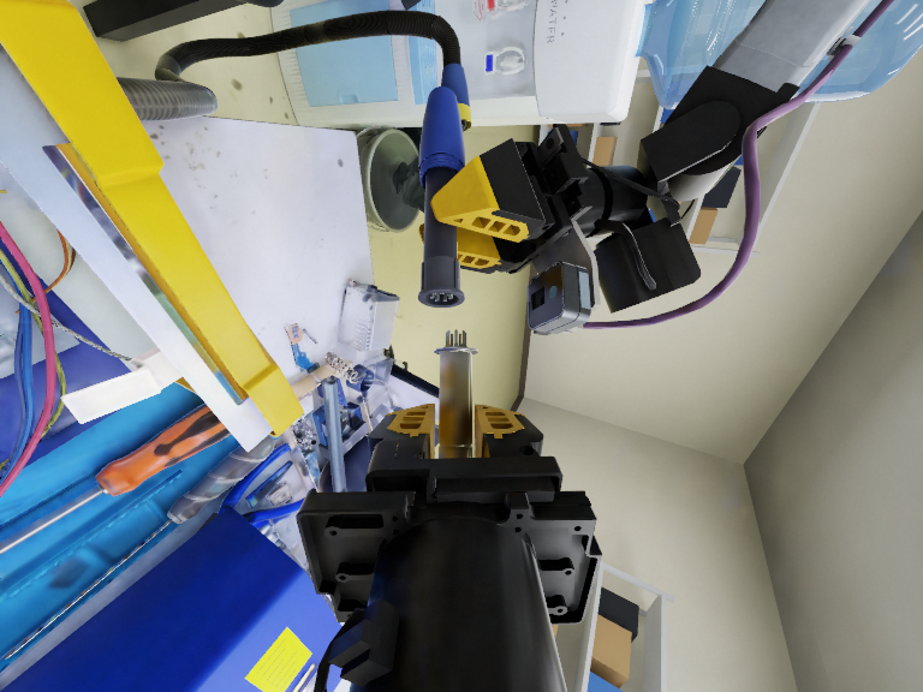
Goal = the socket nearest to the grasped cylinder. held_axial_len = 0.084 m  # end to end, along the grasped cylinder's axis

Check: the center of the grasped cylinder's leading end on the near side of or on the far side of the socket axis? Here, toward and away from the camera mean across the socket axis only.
far side
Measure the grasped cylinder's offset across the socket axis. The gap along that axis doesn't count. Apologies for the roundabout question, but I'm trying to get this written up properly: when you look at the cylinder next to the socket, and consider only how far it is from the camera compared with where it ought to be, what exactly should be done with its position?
Move it closer to the camera
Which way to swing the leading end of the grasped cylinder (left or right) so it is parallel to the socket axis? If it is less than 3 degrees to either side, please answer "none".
none
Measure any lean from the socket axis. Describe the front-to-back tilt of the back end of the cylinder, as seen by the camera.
Leaning away from the camera
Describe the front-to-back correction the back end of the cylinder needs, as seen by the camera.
Leaning toward the camera
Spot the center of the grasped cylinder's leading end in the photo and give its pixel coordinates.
(456, 331)
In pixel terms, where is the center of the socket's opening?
(441, 299)
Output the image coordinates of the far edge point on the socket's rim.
(441, 305)
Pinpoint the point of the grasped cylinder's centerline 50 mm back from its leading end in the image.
(455, 409)
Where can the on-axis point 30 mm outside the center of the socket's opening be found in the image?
(441, 345)
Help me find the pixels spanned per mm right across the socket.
1.6
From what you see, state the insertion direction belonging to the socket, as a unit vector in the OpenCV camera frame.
[-0.01, -0.97, 0.24]
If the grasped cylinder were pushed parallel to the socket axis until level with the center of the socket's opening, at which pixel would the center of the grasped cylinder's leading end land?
(456, 305)
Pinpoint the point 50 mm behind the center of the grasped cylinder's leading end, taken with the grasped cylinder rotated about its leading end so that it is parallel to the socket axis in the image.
(456, 409)
